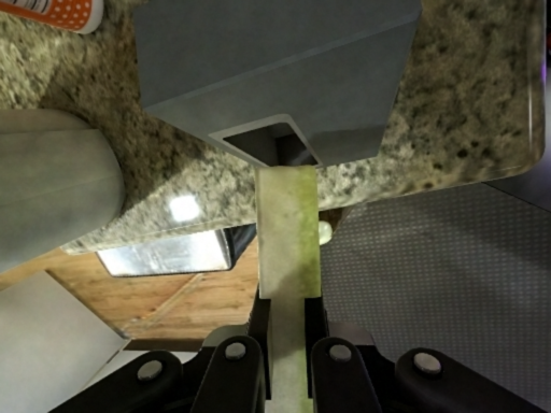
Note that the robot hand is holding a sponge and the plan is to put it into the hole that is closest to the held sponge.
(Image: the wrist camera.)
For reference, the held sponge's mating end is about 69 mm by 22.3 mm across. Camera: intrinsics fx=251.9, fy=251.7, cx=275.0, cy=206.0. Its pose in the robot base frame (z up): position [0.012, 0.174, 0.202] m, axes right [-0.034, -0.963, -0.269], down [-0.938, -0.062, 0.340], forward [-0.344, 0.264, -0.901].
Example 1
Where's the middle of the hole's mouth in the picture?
(282, 154)

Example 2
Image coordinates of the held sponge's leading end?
(284, 174)

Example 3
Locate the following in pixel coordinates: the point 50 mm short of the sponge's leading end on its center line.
(289, 278)

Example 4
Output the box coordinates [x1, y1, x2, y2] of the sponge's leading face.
[253, 162, 315, 182]

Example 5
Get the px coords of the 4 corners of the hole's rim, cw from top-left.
(221, 138), (286, 120), (319, 164), (279, 172)

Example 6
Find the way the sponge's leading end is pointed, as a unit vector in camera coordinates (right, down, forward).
[-0.05, -1.00, -0.01]

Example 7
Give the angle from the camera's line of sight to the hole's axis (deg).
74 degrees

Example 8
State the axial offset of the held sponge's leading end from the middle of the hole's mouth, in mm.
9.6 mm

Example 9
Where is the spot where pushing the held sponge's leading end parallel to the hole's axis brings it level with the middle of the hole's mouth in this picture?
(282, 155)

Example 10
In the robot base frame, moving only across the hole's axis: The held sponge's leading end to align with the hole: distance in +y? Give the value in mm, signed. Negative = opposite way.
-0.5

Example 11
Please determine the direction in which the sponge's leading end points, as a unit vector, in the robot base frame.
[0.94, 0.11, -0.32]

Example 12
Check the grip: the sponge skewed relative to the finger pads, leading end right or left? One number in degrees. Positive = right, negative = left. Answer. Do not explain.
0

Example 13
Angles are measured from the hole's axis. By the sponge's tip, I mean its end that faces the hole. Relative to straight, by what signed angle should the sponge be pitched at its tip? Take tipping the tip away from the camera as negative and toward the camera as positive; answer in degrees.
-5°

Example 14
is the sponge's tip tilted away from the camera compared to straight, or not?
no

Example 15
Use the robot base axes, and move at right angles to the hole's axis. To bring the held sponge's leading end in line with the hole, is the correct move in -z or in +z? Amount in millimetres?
+z, 1.4 mm

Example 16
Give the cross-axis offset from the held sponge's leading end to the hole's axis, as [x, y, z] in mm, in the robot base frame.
[0.7, -0.5, 1.4]

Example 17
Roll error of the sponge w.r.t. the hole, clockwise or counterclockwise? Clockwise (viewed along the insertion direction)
Clockwise

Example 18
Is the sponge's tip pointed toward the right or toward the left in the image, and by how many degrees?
Toward the right, 6°

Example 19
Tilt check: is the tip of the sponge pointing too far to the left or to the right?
right
